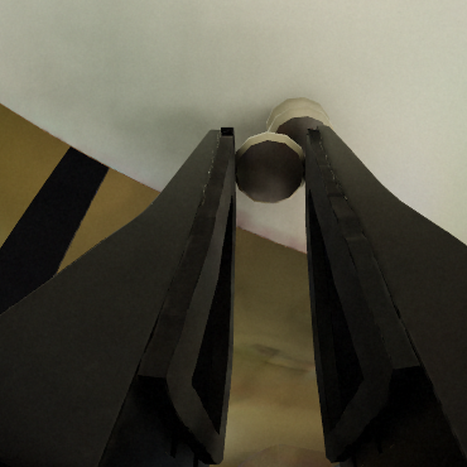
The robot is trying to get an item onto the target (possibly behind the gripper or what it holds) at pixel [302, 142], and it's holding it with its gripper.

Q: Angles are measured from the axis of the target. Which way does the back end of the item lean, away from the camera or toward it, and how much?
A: Toward the camera, 15 degrees.
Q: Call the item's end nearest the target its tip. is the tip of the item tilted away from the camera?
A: yes
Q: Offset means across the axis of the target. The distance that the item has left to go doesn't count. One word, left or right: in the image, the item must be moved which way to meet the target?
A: right
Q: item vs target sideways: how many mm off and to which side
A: 7.9 mm, left
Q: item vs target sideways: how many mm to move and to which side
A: 7.9 mm, right
